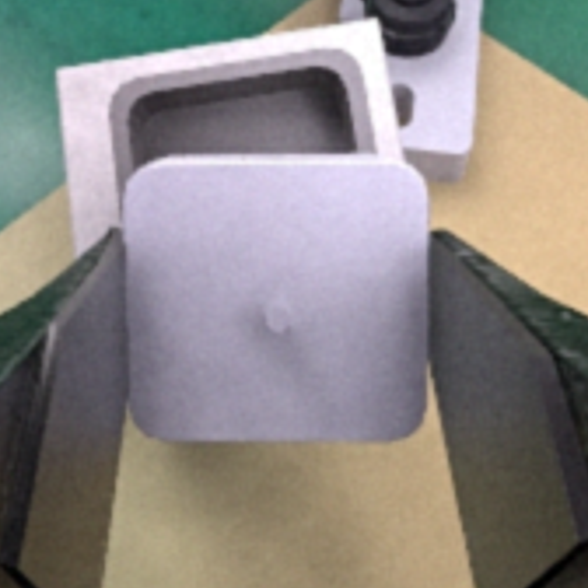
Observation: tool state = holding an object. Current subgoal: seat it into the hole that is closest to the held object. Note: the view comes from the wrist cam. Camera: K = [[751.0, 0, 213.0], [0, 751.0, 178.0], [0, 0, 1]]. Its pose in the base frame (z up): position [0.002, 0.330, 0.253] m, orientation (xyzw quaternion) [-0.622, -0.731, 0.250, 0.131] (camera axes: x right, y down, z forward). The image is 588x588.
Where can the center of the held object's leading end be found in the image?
(271, 279)
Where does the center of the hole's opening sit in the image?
(247, 180)
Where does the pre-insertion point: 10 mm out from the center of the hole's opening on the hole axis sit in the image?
(245, 173)
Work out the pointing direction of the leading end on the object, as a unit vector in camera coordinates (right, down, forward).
[0.04, -0.08, 1.00]
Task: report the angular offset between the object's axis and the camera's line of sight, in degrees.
12
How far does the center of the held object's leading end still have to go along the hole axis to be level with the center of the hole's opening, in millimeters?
Unclear when looking along the axis: about 12 to 31 mm. A side view would help.
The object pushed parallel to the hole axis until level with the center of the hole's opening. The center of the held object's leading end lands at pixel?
(272, 283)
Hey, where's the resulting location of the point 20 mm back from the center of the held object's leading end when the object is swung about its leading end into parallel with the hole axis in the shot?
(270, 274)
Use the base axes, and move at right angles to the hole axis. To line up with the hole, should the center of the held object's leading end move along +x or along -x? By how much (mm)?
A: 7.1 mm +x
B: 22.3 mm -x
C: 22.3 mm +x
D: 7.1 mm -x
B
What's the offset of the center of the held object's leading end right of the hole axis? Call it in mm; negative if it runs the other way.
+6.0
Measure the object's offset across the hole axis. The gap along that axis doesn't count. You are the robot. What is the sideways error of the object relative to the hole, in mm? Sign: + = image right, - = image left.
+6.0 mm
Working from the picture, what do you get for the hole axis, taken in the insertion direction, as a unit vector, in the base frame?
[-0.36, -0.09, -0.93]
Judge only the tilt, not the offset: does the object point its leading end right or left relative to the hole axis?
left
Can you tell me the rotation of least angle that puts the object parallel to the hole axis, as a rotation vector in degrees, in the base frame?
[5, -14, 0]
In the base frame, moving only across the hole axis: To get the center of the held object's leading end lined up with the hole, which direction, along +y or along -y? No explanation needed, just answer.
-y
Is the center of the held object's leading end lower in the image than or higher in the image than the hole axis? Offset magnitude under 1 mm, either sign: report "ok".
lower
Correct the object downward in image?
No
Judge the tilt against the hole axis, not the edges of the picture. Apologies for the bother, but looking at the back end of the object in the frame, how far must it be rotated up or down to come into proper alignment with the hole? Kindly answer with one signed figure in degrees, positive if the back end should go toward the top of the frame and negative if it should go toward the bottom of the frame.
+15°
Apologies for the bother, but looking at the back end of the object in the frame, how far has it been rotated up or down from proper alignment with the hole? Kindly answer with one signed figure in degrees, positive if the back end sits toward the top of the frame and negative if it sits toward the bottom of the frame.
-15°
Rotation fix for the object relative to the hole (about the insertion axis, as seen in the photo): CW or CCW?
CCW
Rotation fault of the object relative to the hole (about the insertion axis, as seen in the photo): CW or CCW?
CW
